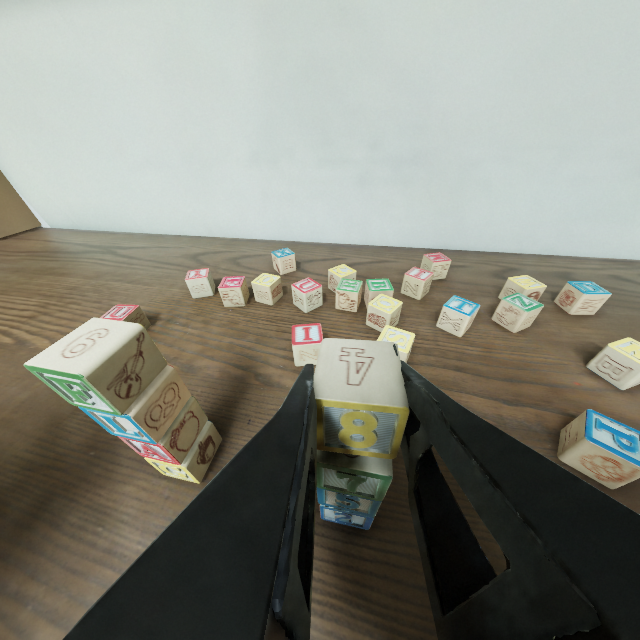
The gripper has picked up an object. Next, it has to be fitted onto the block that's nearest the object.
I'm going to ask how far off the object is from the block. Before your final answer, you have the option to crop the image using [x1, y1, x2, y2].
[250, 330, 440, 520]
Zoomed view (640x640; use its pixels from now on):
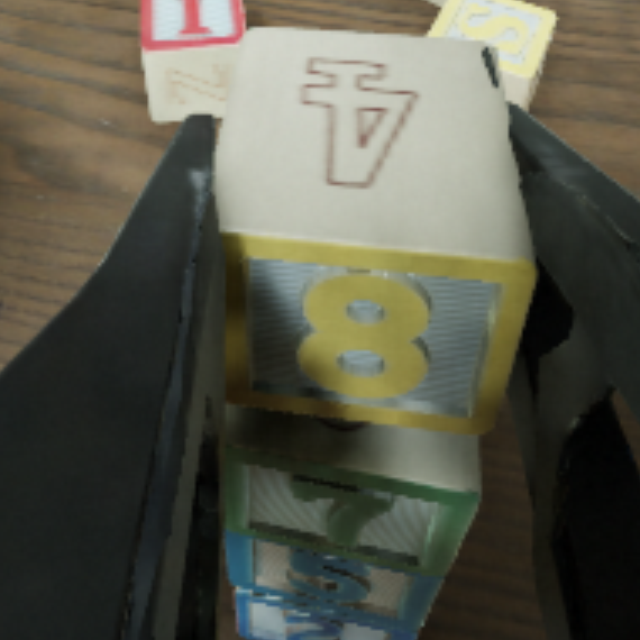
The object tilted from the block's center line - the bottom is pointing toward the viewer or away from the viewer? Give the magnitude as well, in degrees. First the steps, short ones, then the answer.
If it were straight, the object would be seen about 29° from end-on
It's seen about 34° from end-on
Its tail end leans 34 - 29 = 5° away from the viewer, so its bottom points toward the viewer
Answer: Toward, 5 degrees
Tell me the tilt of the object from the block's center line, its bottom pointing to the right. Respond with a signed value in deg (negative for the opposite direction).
2
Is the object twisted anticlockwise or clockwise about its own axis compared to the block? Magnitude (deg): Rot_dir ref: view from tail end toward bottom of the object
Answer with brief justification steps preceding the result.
Across its bottom, its midline runs from x=234, y=285 to x=476, y=311
Matched to the block, that would run from x=235, y=280 to x=477, y=317
So it's rolled about 3° anticlockwise
Answer: Anticlockwise, 3 degrees
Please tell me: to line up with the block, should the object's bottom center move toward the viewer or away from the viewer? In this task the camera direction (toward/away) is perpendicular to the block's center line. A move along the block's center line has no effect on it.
Toward
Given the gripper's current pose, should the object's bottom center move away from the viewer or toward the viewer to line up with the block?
Toward
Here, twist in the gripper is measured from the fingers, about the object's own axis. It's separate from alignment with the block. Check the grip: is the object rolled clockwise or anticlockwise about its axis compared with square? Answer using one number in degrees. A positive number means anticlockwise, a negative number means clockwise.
-8
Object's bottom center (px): x=352, y=298
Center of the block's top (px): x=354, y=334
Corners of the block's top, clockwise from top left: x=259, y=211, x=472, y=244, x=480, y=497, x=213, y=443
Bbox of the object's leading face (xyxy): [214, 191, 490, 440]
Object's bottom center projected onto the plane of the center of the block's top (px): x=350, y=315
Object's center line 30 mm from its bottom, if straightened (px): x=372, y=142
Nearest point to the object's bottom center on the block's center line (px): x=357, y=317
